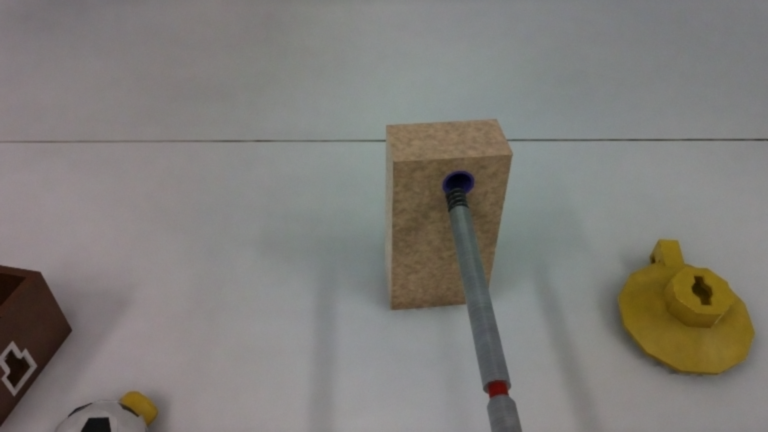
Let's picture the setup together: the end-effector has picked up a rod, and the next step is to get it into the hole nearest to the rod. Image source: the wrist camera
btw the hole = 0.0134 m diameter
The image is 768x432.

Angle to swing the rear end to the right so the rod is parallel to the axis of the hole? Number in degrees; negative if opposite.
3
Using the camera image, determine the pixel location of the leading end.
(454, 191)
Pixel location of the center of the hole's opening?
(458, 184)
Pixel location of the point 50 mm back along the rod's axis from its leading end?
(470, 263)
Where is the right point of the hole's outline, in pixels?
(471, 179)
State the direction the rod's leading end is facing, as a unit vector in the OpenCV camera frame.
[-0.05, -0.66, 0.75]
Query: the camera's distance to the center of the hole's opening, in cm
30.2 cm
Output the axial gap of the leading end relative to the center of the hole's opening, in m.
0.0047 m
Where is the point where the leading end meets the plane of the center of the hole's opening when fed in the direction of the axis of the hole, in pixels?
(452, 185)
